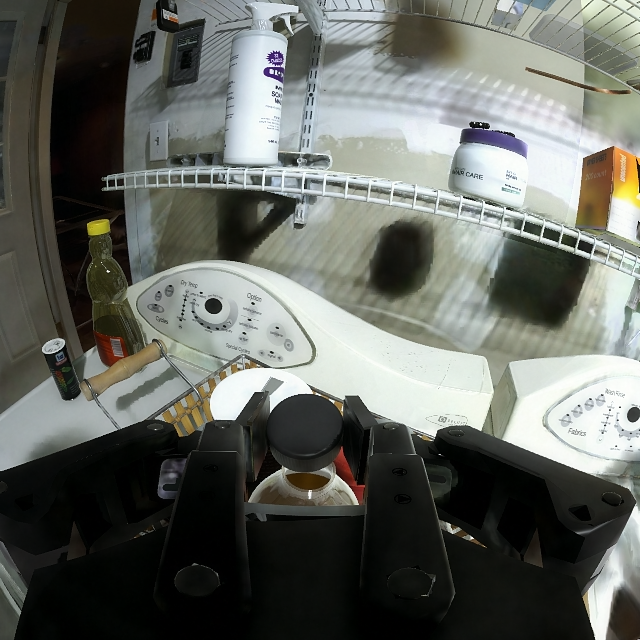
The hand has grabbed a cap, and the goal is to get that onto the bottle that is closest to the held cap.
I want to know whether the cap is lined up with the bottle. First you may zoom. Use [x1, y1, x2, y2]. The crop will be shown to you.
[220, 370, 370, 520]
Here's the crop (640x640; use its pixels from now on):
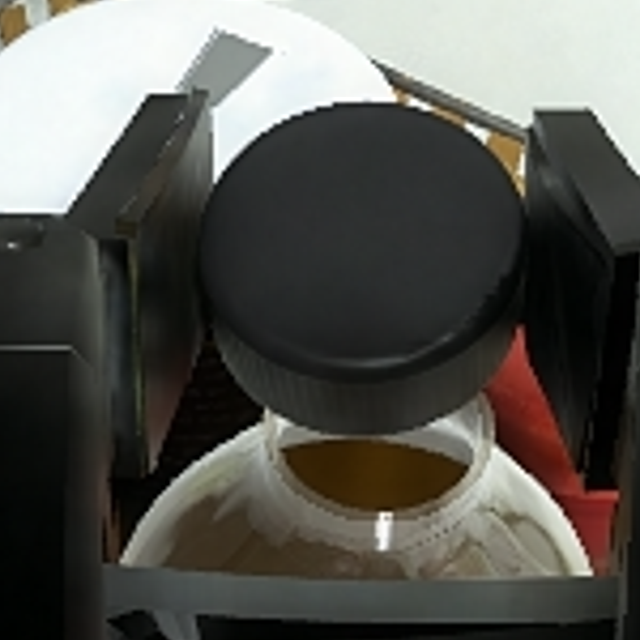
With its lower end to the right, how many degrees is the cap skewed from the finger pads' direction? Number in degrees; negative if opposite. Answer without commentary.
1
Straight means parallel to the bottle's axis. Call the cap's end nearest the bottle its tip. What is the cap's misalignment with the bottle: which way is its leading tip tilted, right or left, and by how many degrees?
Right, 3 degrees
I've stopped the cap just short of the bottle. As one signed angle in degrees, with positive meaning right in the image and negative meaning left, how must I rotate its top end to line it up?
3°
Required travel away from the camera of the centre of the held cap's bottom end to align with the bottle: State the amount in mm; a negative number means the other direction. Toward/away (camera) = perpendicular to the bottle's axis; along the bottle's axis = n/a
5
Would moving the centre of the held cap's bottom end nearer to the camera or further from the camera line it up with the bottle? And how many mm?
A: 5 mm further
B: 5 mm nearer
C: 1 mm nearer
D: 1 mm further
A
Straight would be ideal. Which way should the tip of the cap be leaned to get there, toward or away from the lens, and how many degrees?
Toward the lens, 12°
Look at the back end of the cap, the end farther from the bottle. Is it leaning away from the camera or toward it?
Toward it
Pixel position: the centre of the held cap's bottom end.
(366, 297)
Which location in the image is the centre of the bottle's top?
(378, 423)
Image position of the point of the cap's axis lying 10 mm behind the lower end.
(365, 245)
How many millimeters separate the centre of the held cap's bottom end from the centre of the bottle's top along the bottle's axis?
28 mm
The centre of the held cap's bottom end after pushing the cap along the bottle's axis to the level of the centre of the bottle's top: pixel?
(348, 453)
